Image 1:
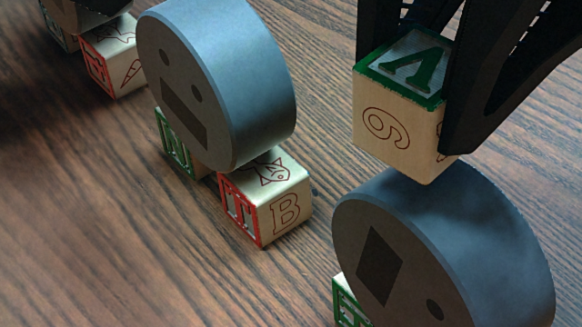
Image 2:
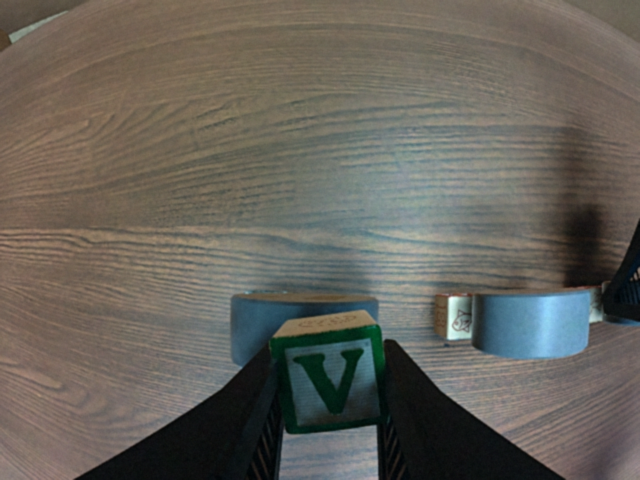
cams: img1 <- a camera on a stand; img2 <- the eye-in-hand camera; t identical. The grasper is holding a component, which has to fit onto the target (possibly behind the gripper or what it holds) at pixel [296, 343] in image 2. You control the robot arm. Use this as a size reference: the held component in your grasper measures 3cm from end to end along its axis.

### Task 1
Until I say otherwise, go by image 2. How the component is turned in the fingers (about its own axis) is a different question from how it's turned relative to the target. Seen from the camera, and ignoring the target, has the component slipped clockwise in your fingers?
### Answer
No
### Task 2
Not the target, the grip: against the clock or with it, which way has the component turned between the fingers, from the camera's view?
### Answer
against
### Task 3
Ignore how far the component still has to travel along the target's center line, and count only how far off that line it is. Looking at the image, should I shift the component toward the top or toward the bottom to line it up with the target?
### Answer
Shift it toward the top of the image.
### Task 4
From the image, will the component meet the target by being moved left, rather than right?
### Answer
Yes
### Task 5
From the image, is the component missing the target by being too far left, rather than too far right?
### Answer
No
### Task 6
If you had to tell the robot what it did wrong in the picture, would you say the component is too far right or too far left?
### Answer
I'd say it's too far right.
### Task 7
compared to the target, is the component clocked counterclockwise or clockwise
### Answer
counterclockwise
